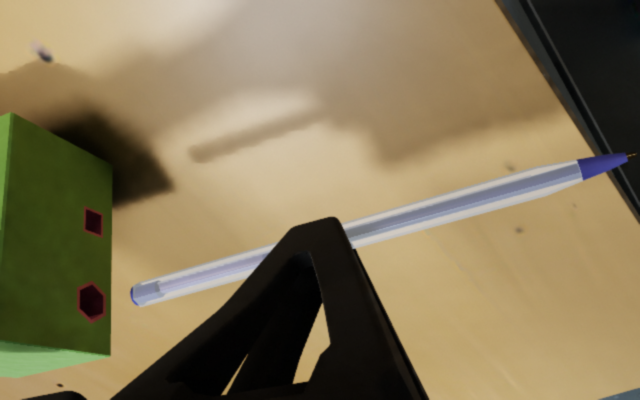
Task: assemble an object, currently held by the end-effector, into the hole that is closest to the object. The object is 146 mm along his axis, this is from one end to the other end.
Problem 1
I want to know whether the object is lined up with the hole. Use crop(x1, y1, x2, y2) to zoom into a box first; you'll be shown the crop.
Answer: crop(30, 220, 210, 400)
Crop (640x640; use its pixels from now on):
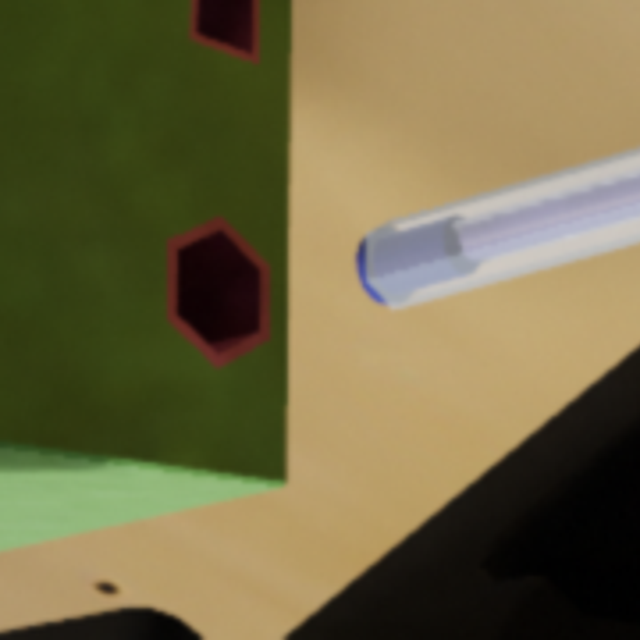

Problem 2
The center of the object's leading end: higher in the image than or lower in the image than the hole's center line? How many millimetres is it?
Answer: Lower, 2 mm

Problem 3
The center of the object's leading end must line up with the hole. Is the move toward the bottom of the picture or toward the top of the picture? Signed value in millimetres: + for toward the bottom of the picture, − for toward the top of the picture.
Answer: -2

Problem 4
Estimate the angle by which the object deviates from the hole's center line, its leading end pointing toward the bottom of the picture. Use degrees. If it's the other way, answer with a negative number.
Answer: +1

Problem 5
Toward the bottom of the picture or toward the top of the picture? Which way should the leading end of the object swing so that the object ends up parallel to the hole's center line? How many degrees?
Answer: Up, 1°

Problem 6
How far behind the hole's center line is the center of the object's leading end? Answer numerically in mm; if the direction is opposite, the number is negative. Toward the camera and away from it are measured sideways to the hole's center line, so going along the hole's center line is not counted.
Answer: +2

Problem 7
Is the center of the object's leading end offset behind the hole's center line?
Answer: Yes

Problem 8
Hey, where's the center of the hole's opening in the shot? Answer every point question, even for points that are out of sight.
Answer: [219, 291]

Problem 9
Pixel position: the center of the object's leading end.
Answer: [378, 273]

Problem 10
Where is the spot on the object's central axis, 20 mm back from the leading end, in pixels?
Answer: [568, 219]

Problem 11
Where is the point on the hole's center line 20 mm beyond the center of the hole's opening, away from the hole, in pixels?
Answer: [401, 242]

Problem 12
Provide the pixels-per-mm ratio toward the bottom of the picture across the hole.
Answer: 11.2

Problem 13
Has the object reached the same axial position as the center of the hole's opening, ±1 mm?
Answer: No

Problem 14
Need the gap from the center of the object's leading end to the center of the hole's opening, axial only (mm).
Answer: 16 mm

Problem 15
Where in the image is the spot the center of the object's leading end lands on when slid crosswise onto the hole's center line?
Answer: [361, 253]

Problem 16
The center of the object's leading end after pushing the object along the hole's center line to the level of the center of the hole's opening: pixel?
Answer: [238, 309]
